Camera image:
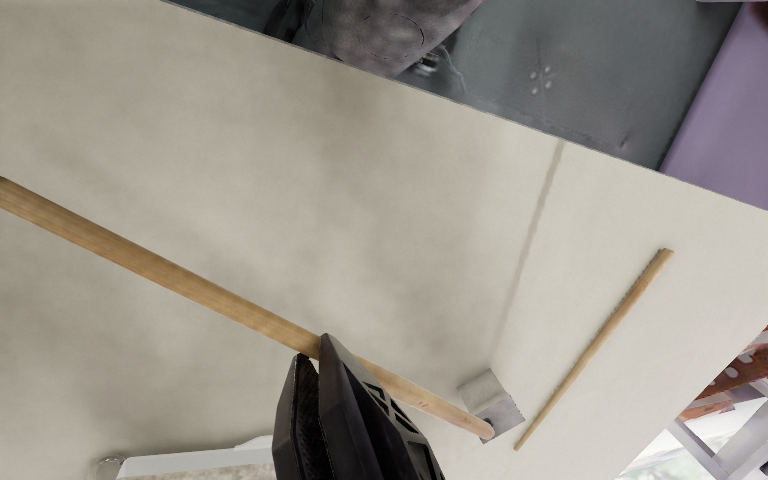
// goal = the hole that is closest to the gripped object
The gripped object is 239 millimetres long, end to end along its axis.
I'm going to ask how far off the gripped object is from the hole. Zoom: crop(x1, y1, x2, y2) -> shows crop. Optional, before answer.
crop(440, 380, 540, 480)
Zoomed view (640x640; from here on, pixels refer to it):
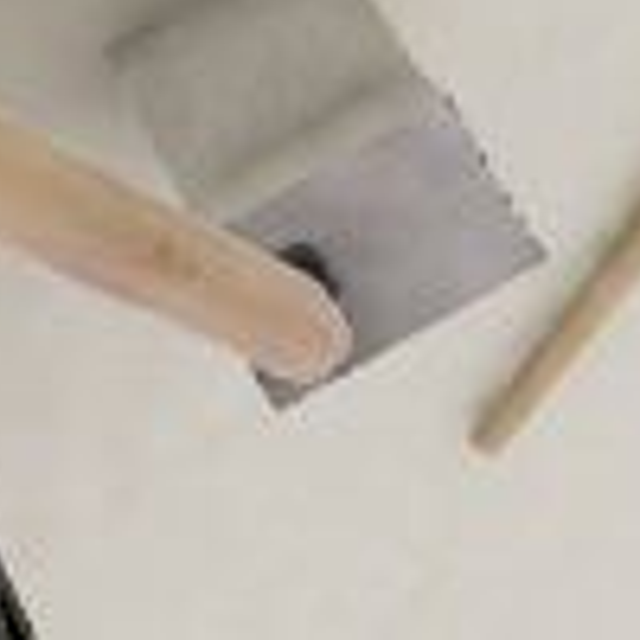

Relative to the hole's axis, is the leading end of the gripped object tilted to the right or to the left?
right

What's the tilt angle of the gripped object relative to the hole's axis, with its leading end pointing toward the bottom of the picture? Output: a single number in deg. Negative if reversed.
16

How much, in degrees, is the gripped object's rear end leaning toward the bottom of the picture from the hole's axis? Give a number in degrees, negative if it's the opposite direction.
-16
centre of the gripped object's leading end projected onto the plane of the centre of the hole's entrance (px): (303, 302)

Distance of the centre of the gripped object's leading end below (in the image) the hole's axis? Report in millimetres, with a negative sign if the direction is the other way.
1
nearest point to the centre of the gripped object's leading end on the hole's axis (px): (303, 328)
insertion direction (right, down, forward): [0.22, 0.30, 0.93]

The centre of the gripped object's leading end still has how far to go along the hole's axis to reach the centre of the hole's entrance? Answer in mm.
Can't tell exactly from nearly end-on: about 11 to 39 mm. A look from the side would settle it.
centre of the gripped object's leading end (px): (311, 334)
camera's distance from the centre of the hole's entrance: 27.5 cm
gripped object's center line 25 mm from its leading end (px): (210, 284)
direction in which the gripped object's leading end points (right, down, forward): [0.54, 0.52, 0.67]
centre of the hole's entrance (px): (295, 296)
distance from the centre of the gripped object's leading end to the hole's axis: 1 mm
